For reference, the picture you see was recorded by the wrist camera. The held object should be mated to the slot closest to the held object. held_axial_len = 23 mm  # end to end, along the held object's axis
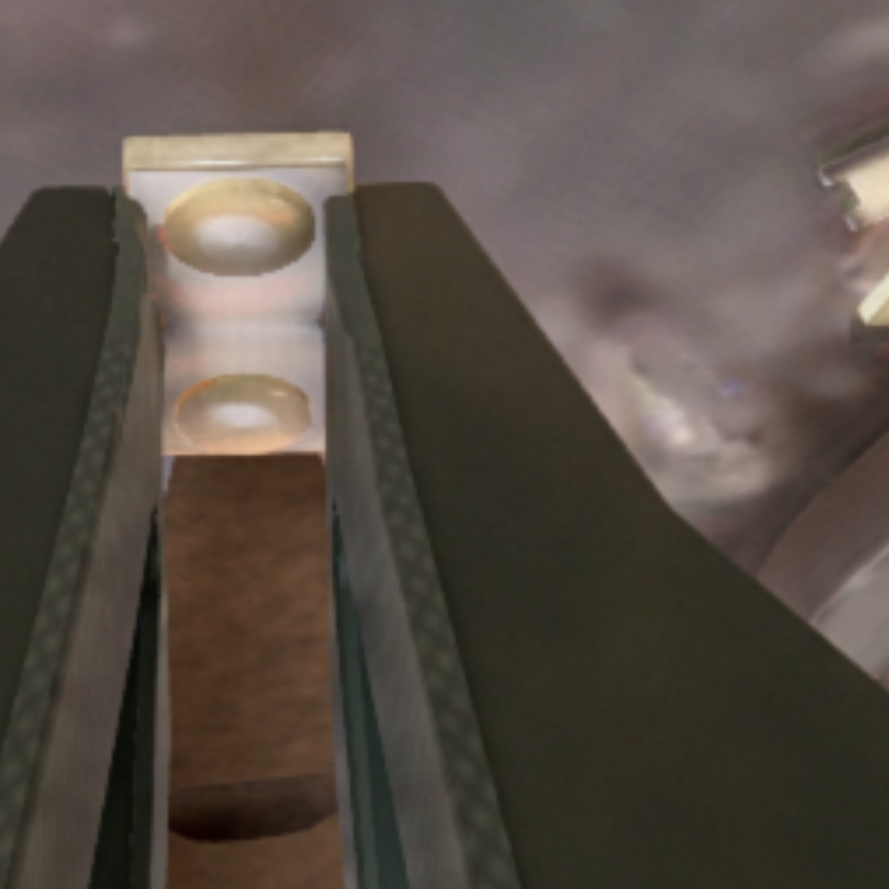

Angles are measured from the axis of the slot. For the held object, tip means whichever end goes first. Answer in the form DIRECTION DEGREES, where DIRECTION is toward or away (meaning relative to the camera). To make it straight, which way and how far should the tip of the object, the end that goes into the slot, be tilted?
toward 13
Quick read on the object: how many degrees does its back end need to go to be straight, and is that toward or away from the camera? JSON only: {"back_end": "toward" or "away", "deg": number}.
{"back_end": "away", "deg": 13}
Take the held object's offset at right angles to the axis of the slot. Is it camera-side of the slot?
No.
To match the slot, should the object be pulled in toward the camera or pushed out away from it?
Pulled in
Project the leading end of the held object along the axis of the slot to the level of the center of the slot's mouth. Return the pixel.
[319, 745]
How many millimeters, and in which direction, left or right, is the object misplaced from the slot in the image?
4.7 mm, right
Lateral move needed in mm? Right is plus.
-4.7 mm
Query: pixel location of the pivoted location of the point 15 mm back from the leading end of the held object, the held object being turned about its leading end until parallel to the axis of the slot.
[188, 228]
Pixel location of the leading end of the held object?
[244, 450]
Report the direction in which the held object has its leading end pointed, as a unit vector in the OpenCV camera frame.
[0.03, 0.55, 0.84]
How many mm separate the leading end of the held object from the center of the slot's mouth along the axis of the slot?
24.9 mm
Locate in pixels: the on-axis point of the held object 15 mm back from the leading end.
[240, 274]
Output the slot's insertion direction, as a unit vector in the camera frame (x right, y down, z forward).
[0.19, 0.69, 0.70]
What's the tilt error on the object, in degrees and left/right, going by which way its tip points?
6° left
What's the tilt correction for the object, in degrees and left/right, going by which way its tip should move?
6° right
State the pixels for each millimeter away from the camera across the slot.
14.7
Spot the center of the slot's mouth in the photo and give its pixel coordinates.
[251, 809]
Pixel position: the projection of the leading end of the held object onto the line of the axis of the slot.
[165, 518]
